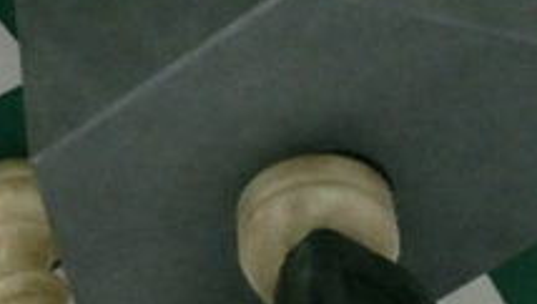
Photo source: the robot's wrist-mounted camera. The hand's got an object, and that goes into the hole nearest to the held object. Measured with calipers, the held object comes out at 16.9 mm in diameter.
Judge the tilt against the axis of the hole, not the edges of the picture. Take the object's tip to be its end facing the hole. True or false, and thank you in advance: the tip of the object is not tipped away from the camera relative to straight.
False
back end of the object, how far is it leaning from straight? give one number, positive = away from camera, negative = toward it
-7°
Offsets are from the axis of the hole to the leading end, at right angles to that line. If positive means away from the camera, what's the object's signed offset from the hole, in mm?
-2.5 mm
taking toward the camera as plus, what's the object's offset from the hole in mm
+2.5 mm
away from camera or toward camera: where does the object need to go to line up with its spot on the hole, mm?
away from camera, 2.5 mm
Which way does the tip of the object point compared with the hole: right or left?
Right
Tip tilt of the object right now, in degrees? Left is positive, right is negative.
-8°
